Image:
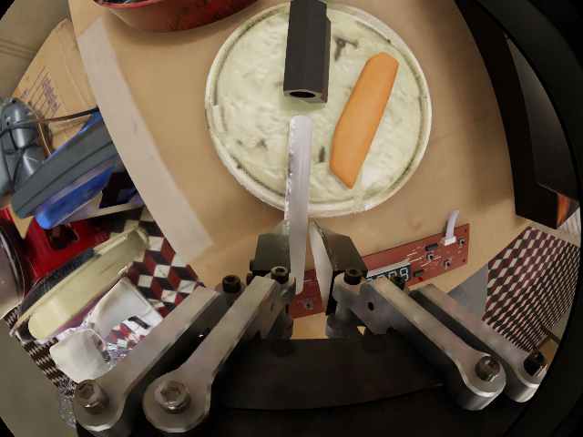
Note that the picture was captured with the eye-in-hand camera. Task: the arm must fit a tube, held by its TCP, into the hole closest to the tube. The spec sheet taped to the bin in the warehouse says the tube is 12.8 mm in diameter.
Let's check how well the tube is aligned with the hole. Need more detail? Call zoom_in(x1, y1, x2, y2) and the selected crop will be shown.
zoom_in(240, 50, 390, 200)
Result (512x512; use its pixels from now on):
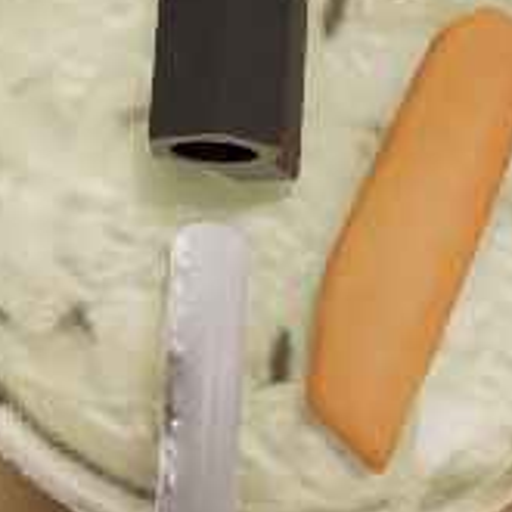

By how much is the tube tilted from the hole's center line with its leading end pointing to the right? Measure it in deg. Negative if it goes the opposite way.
-1

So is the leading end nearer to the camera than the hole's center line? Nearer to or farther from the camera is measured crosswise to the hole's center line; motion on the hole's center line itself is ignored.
no

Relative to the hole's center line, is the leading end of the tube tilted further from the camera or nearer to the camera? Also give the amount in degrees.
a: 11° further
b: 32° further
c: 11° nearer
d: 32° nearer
a

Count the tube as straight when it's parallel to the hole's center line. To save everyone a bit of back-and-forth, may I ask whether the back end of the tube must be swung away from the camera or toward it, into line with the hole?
Away

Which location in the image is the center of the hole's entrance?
(213, 152)

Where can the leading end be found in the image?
(211, 232)

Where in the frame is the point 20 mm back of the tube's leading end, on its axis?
(205, 346)

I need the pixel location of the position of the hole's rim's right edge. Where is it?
(258, 155)

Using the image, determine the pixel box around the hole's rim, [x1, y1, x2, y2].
[169, 141, 258, 162]

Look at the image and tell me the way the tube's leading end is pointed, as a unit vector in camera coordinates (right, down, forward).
[0.06, -1.00, -0.06]

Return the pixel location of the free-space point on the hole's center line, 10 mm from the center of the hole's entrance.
(209, 210)

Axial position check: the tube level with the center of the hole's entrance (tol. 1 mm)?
no

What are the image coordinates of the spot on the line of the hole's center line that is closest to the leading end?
(208, 227)

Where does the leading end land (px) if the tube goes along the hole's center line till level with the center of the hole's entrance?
(216, 160)
